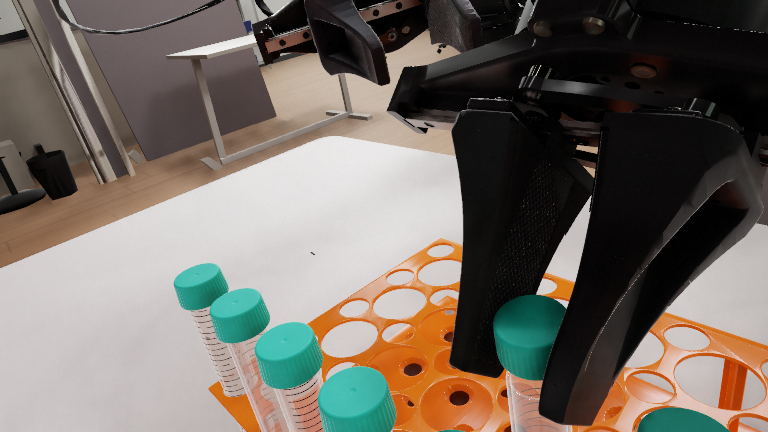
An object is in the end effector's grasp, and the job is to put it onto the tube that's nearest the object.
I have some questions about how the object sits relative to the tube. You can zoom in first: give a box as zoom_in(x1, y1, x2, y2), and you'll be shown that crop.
zoom_in(470, 290, 610, 430)
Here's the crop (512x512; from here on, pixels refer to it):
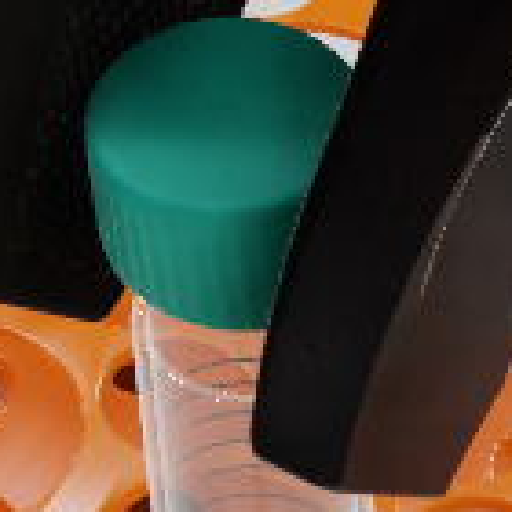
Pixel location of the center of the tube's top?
(246, 319)
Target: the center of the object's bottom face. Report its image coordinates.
(243, 215)
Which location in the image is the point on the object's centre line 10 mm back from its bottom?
(224, 122)
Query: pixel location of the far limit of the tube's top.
(241, 239)
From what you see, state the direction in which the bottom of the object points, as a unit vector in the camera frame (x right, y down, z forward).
[0.29, 0.81, 0.51]
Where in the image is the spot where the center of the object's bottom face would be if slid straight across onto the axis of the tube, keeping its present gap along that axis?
(244, 278)
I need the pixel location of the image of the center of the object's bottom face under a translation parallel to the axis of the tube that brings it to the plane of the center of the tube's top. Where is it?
(246, 254)
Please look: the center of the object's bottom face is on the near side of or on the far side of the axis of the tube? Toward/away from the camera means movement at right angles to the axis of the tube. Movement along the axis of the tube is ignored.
far side
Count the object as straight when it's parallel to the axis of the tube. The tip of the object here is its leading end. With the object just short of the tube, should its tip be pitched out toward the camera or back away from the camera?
Out toward the camera
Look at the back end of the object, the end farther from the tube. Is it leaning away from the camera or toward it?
Toward it
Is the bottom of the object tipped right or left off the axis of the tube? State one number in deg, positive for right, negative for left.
5.4
